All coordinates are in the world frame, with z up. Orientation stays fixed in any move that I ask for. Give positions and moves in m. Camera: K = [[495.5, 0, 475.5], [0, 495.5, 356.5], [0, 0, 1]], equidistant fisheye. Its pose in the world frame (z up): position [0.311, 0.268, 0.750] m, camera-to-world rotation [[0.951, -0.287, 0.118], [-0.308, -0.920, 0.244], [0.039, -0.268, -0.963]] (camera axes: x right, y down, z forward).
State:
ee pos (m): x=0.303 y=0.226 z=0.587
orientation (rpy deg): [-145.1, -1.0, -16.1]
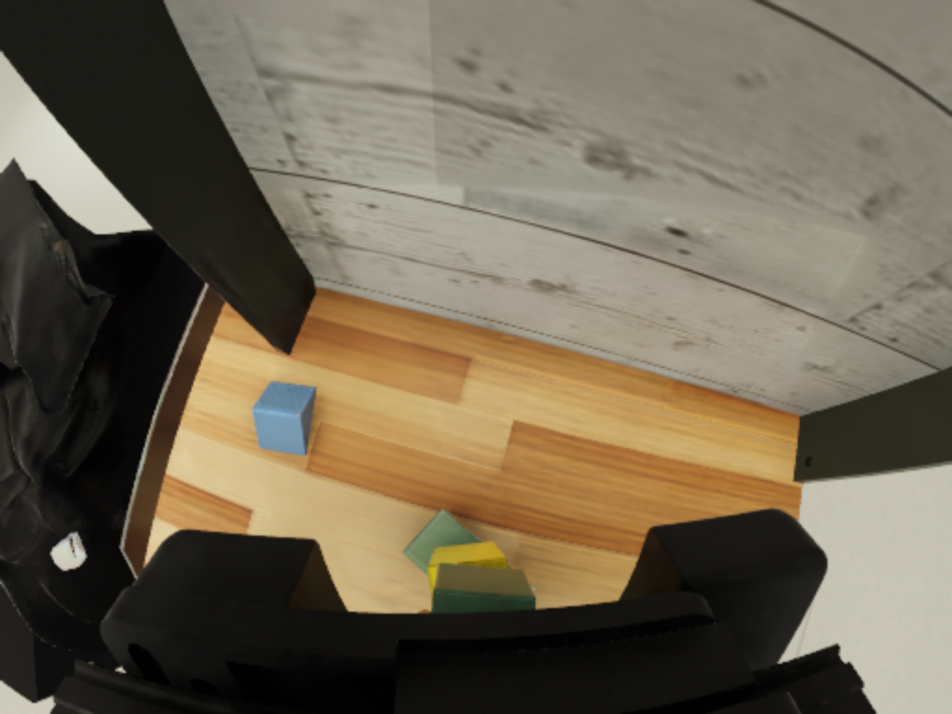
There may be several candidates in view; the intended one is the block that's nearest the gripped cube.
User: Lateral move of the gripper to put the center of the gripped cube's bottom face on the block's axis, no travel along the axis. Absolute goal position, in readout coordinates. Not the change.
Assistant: x=0.301 y=0.226 z=0.587
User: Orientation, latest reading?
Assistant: [-145.1, -1.0, -16.1]
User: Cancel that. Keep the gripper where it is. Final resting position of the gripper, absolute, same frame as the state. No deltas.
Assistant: x=0.303 y=0.226 z=0.587
